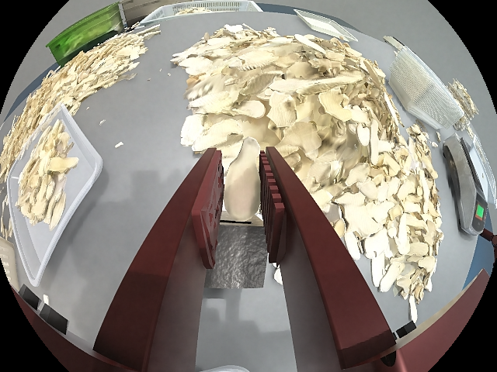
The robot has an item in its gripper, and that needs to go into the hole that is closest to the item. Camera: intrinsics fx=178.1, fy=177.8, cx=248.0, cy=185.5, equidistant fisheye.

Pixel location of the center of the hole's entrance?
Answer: [232, 221]

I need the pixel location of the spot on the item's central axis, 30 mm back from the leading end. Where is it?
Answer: [248, 149]

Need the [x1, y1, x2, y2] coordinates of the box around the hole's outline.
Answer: [212, 219, 253, 224]

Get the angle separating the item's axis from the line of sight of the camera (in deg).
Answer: 64.3 deg

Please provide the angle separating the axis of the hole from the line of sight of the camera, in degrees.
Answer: 78.0 deg

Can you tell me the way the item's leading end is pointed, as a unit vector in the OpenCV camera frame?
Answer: [-0.11, 0.96, 0.25]

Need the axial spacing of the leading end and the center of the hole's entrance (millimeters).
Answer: 2.2 mm

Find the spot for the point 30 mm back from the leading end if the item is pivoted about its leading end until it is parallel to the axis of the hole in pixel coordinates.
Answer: [246, 150]

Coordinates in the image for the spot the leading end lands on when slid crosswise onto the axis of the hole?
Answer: [233, 217]

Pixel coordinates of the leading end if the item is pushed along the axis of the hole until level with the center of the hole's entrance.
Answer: [240, 225]

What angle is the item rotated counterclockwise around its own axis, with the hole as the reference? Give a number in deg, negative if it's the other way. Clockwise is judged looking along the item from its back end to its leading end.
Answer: +0.1

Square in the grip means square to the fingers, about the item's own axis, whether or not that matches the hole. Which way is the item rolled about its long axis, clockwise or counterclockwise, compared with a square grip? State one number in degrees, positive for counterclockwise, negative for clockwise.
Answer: +7.2

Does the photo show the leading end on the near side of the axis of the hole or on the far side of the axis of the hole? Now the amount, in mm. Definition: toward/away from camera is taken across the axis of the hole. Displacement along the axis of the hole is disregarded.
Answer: Hard to tell from this view: probably between 10.0 mm to the near side and 1.0 mm to the near side. I'd look again from closer, or from another side.

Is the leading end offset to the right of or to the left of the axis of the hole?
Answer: Right

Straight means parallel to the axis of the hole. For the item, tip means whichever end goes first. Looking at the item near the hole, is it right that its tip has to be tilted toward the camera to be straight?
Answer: Yes

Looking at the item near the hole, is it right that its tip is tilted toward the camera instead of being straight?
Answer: No
